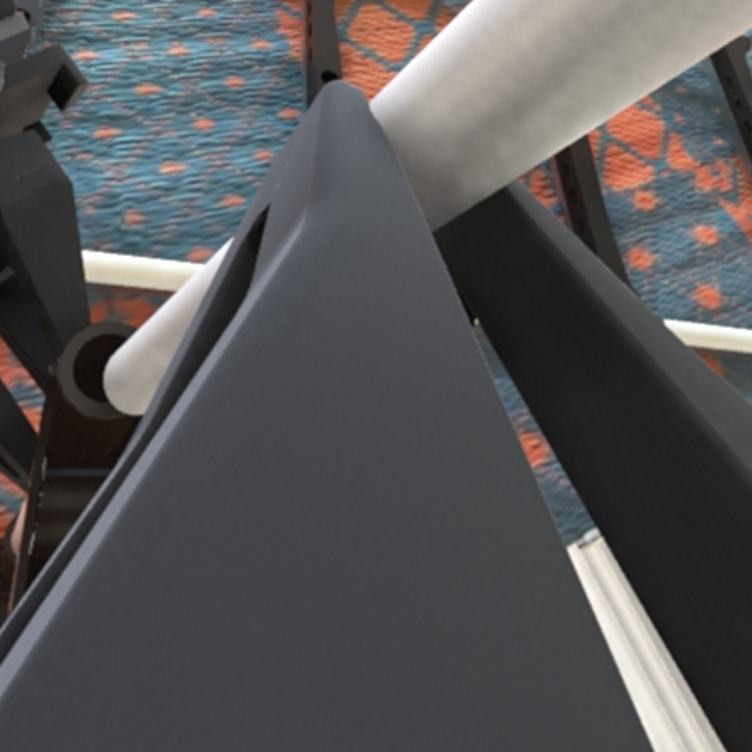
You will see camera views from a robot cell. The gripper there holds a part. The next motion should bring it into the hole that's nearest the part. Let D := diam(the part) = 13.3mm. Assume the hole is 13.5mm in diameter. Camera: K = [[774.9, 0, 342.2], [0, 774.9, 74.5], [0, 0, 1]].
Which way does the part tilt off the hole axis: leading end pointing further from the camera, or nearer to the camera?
Further

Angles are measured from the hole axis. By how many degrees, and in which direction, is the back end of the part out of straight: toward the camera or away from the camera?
5.0°, toward the camera

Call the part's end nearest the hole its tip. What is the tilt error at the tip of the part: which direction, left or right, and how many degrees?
Left, 6.9°

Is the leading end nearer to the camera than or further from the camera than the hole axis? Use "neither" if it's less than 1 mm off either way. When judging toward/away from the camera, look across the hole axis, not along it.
neither
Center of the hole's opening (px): (108, 367)
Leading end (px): (138, 378)
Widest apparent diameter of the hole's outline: 72 px
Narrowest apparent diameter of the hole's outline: 67 px
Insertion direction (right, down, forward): [-0.37, 0.61, 0.70]
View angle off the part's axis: 17.0°
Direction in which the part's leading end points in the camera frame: [-0.45, 0.49, 0.75]
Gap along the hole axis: 3 mm
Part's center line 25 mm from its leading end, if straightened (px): (164, 329)
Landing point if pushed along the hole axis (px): (136, 382)
